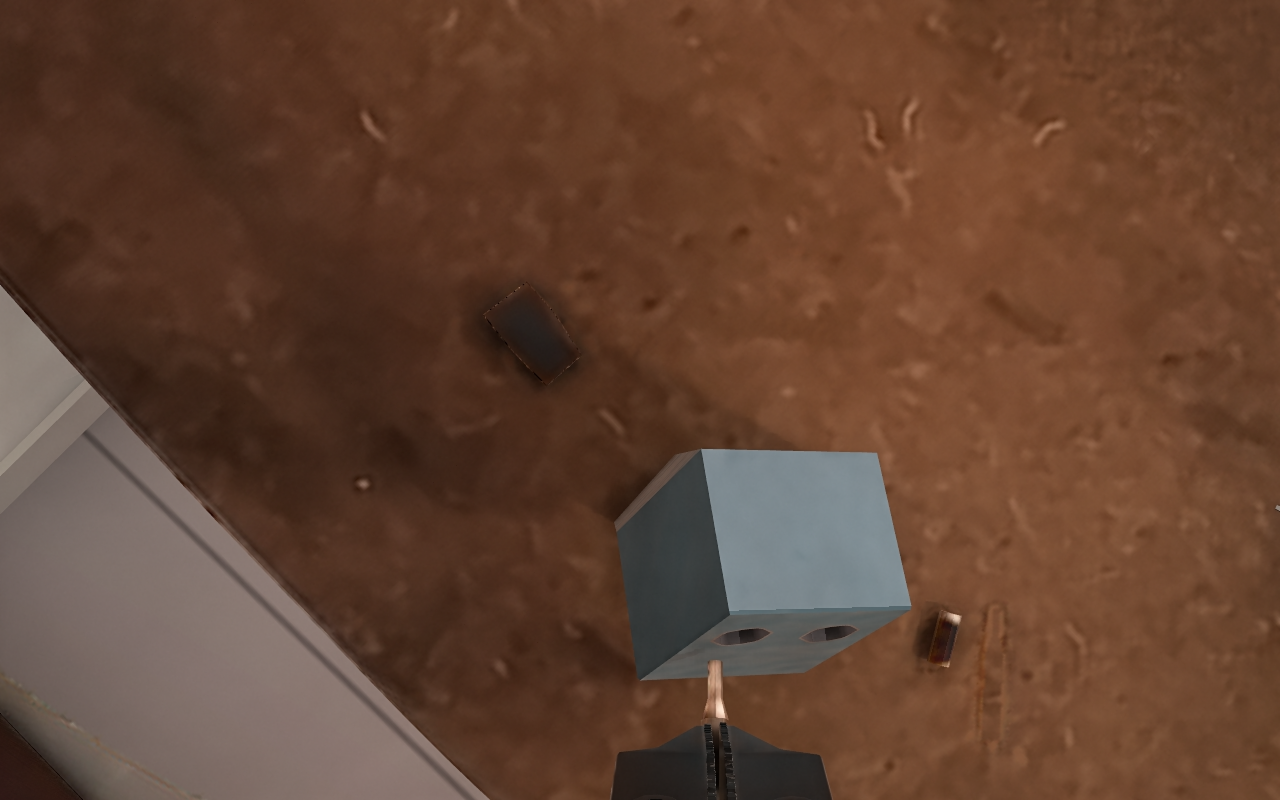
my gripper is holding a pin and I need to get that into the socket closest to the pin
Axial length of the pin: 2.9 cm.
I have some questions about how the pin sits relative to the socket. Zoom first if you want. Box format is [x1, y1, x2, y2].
[620, 570, 850, 800]
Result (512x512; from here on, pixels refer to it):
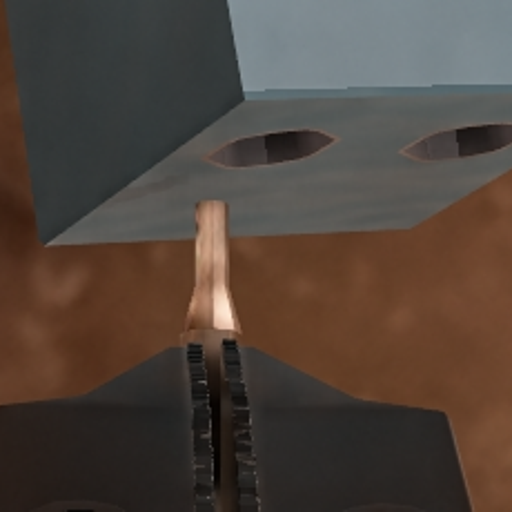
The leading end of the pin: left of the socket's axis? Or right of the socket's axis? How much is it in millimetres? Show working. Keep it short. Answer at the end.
Leading end at (211, 204), socket at (271, 149)
Gap along the axis ≈ 2.7 mm
Pushed straight in, it lands at (205, 168)
Its miss has a component of 67.6 px left
Scale that way ≈ 13.74 px/mm
Offset = 67.6 / 13.74 = 4.9 mm
Answer: Left, 4.9 mm
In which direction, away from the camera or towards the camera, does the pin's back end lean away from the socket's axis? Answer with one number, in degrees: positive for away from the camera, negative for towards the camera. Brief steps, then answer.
If it were straight, the pin would be seen about 77° from end-on
It's seen about 76° from end-on
Its back end leans 77 - 76 = 1° towards the camera, so its leading end points away from the camera
Answer: -1
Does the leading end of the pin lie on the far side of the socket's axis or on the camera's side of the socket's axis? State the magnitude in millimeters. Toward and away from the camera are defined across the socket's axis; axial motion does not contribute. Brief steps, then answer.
Leading end at (211, 204), socket at (271, 149)
Gap along the axis ≈ 2.7 mm
Pushed straight in, it lands at (205, 168)
Its miss has a component of 8.5 px away from the camera
Scale that way ≈ 3.39 px/mm
Offset = 8.5 / 3.39 = 2.5 mm
Answer: Far side, 2.5 mm
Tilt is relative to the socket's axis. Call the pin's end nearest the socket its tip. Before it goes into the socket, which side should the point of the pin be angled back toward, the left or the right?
It should be angled back toward the left.
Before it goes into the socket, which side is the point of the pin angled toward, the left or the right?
It's angled toward the right.
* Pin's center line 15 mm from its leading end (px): (211, 412)
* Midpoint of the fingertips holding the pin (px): (210, 373)
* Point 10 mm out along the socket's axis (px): (295, 285)
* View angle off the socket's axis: 76°
